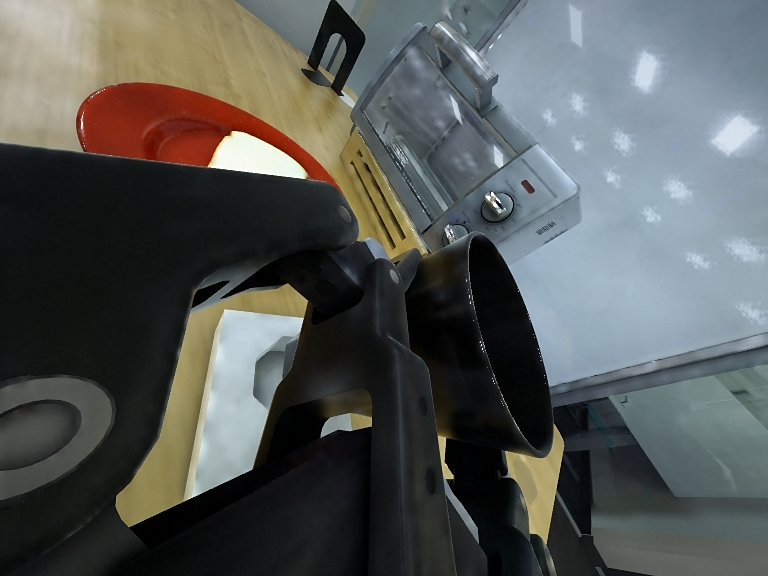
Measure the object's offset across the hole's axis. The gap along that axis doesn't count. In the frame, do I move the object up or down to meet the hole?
down
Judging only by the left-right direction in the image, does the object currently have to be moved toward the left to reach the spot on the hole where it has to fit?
Yes
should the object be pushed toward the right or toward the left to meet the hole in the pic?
toward the left
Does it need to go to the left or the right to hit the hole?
left
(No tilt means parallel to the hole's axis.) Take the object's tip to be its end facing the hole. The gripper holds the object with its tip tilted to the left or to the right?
The tip is tilted to the left.
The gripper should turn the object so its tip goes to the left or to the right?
So the tip goes to the right.
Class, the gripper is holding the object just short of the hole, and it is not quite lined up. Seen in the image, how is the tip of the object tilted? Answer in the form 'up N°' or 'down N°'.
up 10°
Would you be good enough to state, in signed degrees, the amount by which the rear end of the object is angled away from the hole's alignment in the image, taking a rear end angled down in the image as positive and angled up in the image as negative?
+10°
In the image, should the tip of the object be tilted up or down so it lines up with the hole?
down
